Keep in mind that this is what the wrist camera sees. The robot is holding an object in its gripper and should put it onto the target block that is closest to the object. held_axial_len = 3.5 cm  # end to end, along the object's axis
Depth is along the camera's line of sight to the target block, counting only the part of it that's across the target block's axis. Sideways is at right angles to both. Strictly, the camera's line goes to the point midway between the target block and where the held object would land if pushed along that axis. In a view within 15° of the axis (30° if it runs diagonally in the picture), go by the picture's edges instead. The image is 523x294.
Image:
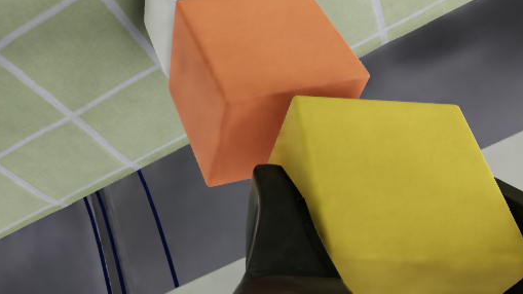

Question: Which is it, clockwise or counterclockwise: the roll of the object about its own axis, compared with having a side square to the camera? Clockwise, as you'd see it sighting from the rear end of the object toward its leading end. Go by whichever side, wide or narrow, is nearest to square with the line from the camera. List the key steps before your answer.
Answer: Across its leading end, its midline runs from (273, 142) to (424, 151)
Square to the camera, that would run from (274, 162) to (431, 129)
So it's rolled about 27° clockwise
So: Clockwise

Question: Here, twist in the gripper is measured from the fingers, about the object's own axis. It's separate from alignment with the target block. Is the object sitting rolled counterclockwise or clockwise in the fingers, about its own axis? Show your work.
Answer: Across its leading end, its midline runs from (273, 142) to (424, 151)
Square in the fingers, that would run from (272, 144) to (426, 148)
So it's rolled about 3° clockwise
So: Clockwise

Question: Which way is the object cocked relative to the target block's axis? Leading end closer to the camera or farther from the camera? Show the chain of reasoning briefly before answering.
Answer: If it were straight, the object would be seen about 65° from end-on
It's seen about 56° from end-on
Its rear end leans 65 - 56 = 9° closer to the camera, so its leading end points farther from the camera
So: Farther

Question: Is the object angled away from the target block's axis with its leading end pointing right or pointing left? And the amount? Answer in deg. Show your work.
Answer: Leading end at (349, 146)
30 mm back along its center line: (386, 276)
If it were straight, that would be at (428, 273)
The difference has a component of 37.7 px left
At about 5.47 px/mm, that's 37.7 / 5.47 = 6.9 mm
Its rear end leans asin(6.9 / 30) = 13° that way, so its leading end points right
So: 13 deg right

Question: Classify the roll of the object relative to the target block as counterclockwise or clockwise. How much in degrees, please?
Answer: 2 deg clockwise

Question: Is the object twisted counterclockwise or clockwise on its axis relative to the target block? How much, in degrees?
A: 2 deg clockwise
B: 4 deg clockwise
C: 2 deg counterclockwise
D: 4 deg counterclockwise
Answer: A

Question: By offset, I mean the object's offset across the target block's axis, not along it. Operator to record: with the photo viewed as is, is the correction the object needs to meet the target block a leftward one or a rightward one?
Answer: Leftward

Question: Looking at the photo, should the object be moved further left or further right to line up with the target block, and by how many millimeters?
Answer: Further left, 11.7 mm

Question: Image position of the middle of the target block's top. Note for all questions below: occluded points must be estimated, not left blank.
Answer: (284, 136)

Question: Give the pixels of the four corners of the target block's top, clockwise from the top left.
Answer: (226, 103), (373, 74), (329, 162), (207, 190)

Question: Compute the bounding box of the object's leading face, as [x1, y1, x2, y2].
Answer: [258, 92, 459, 190]

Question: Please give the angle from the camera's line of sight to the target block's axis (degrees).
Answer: 62

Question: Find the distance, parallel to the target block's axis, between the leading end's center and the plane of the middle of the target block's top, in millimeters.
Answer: 9.3 mm

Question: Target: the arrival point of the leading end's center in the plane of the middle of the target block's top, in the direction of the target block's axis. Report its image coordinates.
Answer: (329, 115)
